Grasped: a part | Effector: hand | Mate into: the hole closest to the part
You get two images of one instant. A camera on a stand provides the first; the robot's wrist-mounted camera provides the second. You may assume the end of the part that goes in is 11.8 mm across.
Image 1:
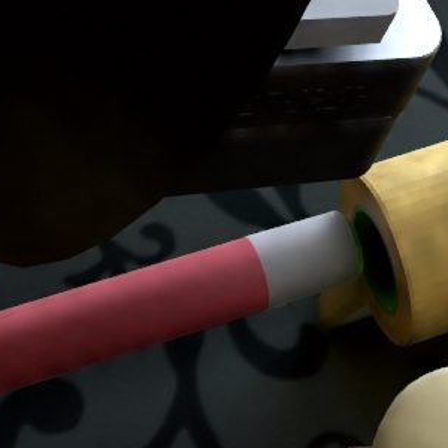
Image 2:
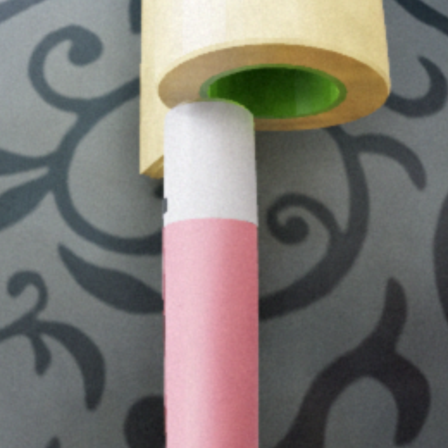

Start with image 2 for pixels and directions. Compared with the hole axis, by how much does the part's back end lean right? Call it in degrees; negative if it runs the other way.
0.4
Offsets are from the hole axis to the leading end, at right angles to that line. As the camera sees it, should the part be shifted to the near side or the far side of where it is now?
the near side
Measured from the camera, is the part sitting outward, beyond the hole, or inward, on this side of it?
Outward
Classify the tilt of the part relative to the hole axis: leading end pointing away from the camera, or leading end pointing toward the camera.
Away
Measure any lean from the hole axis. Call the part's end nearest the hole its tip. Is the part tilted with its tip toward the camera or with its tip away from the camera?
It's tilted 1.6° with its tip away from the camera.
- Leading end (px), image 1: [351, 243]
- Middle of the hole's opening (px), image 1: [374, 259]
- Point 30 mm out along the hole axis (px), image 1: [186, 321]
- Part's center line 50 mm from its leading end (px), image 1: [38, 340]
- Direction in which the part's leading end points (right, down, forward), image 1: [0.90, -0.26, 0.35]
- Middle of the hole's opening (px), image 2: [273, 94]
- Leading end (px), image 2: [208, 111]
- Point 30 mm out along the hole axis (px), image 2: [276, 337]
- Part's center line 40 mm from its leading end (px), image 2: [212, 418]
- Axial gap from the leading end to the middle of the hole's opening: 0.3 mm
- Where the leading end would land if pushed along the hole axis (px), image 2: [208, 109]
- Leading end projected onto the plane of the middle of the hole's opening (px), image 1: [352, 243]
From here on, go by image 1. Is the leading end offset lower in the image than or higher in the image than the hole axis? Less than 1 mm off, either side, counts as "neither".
Higher
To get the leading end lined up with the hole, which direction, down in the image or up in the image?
Down
